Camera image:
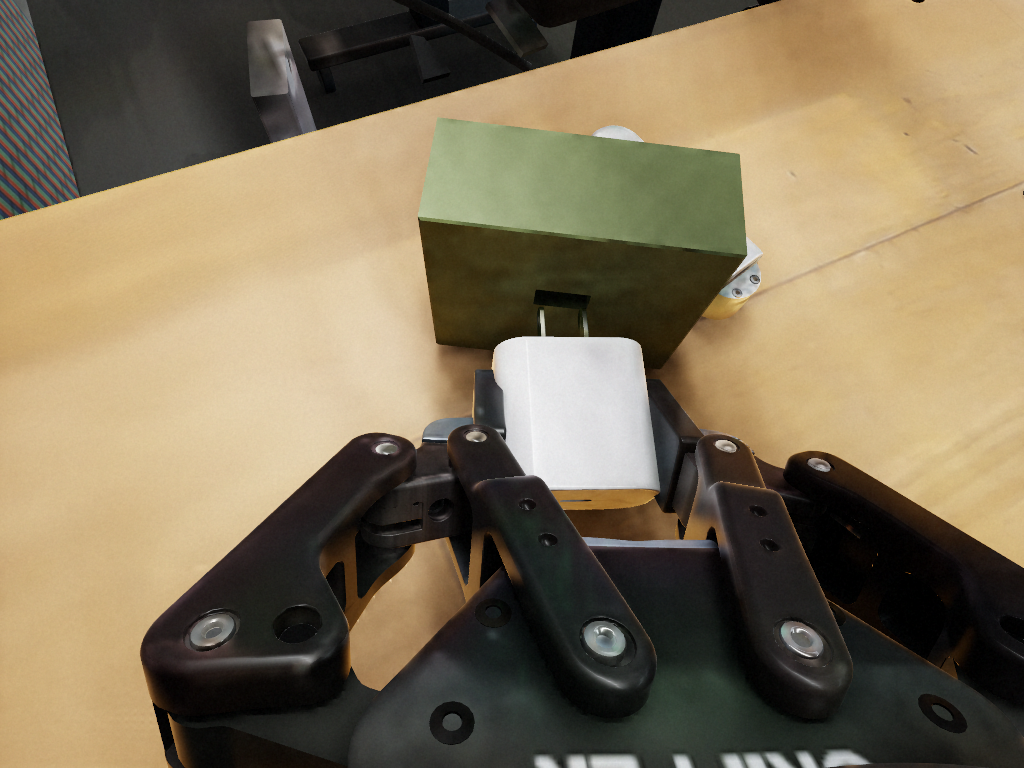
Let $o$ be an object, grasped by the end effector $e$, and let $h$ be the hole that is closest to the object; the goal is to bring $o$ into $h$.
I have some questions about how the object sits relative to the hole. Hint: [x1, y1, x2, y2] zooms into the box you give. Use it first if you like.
[410, 220, 670, 480]
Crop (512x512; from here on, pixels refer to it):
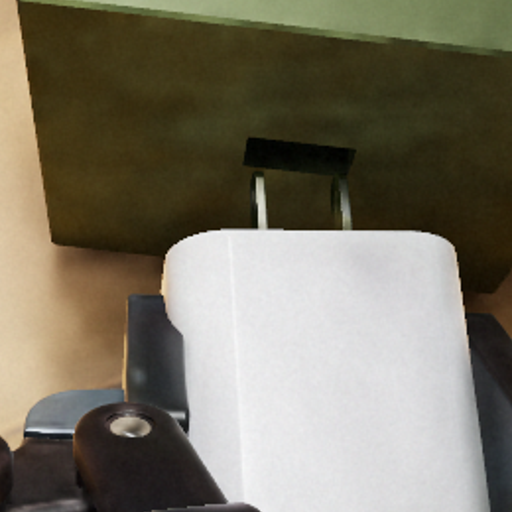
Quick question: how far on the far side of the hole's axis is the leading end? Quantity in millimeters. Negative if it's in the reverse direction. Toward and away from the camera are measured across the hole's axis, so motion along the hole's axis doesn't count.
3.2
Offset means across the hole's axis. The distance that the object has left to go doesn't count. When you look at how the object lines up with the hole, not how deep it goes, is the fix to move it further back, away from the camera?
No
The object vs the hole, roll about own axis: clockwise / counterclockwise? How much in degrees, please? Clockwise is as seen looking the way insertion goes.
clockwise, 1°
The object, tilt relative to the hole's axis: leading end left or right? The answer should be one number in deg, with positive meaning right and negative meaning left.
-7
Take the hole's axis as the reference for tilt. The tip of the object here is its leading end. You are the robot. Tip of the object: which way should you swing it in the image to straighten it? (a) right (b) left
a
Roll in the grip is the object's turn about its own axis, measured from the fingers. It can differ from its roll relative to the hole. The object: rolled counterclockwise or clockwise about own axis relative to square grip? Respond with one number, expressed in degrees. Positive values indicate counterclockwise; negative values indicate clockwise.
1
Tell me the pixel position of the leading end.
(297, 177)
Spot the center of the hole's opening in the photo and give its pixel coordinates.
(298, 157)
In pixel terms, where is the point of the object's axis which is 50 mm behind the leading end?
(322, 495)
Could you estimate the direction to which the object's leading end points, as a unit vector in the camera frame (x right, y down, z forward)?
[-0.03, -0.92, 0.39]
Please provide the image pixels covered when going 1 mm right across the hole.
6.6
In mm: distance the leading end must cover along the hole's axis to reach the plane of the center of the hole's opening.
1.5 mm
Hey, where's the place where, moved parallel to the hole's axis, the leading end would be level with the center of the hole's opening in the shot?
(297, 168)
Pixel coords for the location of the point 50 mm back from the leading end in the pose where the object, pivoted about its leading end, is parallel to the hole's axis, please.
(274, 494)
